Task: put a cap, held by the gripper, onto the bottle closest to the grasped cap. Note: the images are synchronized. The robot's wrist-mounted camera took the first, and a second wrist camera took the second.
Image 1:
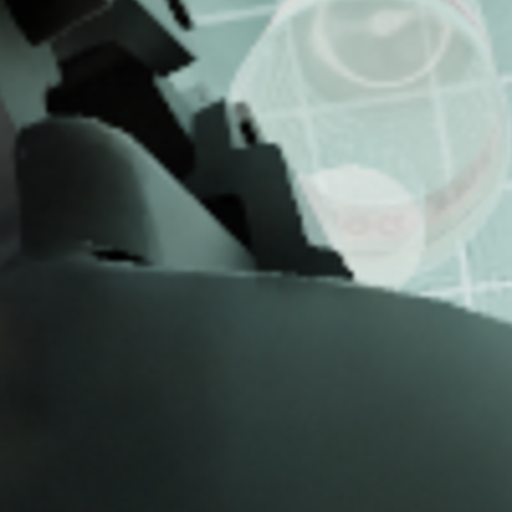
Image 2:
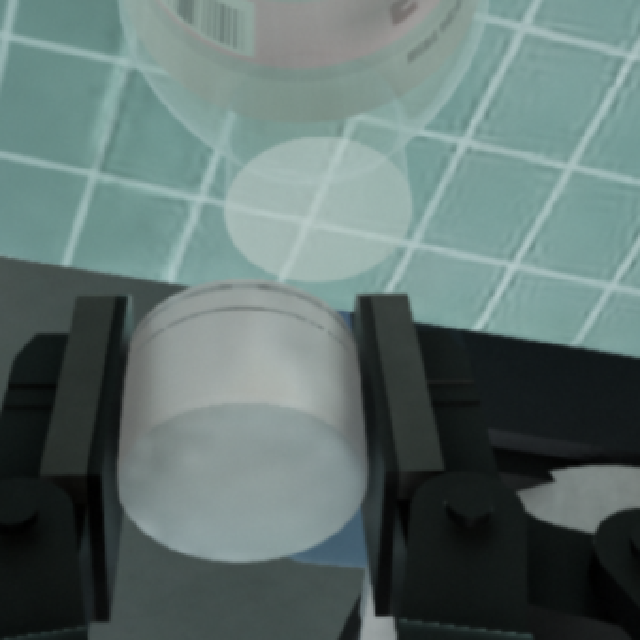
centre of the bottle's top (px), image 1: (349,237)
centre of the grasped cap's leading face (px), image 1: (249,247)
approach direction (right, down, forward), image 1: [0.11, -0.39, 0.91]
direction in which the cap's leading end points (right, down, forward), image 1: [0.12, -0.39, 0.91]
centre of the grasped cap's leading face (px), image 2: (243,362)
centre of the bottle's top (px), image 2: (318,212)
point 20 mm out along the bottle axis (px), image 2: (325,313)
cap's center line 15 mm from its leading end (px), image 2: (242,450)
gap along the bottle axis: 17 mm
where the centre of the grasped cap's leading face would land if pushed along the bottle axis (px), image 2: (243,278)
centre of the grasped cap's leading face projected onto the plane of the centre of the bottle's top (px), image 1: (261,214)
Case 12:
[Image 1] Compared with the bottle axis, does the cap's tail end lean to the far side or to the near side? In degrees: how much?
0°
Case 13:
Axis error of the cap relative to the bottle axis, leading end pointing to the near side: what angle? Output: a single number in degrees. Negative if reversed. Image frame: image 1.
0
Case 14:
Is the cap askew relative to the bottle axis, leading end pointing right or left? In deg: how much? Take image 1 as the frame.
0°
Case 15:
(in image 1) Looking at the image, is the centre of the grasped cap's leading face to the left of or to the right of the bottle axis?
left
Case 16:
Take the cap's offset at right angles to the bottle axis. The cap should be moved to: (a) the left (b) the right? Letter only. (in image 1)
b
